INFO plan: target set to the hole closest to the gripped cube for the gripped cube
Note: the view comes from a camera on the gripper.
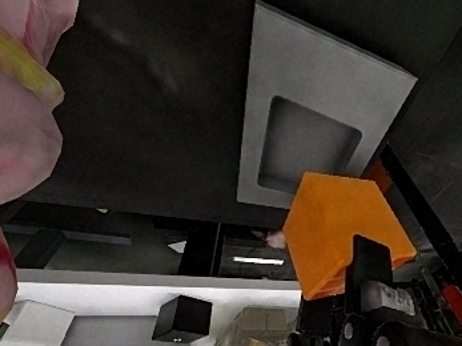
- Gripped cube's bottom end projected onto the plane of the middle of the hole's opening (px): (322, 191)
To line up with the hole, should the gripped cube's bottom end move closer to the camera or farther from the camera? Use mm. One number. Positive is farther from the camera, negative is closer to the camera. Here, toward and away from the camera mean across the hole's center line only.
-28.5
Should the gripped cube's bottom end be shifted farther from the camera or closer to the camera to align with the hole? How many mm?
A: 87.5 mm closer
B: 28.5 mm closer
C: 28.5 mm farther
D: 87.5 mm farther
B
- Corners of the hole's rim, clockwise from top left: (272, 94), (367, 125), (328, 201), (255, 189)
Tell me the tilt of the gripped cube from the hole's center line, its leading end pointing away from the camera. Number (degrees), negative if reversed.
-11
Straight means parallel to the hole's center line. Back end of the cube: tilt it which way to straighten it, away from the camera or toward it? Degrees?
Toward the camera, 11°
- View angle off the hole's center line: 33°
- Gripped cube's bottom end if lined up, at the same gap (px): (309, 174)
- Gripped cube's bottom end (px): (325, 205)
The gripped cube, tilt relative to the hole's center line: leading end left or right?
Left
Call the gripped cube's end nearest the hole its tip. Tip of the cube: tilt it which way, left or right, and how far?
7° to the right
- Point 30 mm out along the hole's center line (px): (313, 190)
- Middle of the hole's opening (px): (306, 160)
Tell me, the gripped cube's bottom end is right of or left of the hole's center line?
Right
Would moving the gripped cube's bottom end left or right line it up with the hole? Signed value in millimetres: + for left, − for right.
5.3
